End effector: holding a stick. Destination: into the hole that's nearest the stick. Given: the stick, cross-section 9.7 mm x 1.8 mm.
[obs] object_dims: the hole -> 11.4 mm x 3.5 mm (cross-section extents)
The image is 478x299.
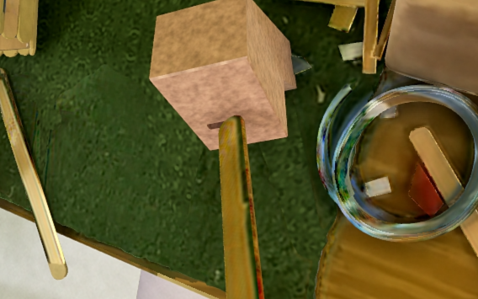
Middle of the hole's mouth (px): (223, 124)
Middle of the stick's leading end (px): (230, 118)
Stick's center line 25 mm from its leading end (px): (235, 182)
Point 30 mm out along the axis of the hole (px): (223, 210)
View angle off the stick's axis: 45 degrees
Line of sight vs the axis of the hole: 59 degrees
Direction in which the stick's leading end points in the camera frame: [-0.08, -0.70, 0.71]
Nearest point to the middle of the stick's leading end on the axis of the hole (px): (223, 131)
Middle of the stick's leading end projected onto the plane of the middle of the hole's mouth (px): (230, 111)
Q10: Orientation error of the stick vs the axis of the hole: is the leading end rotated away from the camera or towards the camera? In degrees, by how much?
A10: 13 degrees away
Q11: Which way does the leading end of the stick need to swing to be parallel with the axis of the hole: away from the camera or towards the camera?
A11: Towards
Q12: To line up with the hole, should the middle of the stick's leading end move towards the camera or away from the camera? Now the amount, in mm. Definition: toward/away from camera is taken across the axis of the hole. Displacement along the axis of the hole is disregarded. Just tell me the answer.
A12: 7.9 mm away
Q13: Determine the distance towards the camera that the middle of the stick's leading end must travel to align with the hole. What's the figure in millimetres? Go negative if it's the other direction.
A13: -7.9
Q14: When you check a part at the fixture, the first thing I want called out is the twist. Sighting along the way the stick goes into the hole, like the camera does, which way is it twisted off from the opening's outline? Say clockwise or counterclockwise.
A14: counterclockwise
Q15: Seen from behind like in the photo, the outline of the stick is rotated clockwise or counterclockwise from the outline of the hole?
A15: counterclockwise
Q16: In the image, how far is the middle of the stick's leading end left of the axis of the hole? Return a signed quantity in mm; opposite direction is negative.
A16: -2.1
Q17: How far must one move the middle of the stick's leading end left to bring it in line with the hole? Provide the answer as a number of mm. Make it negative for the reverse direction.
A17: 2.1
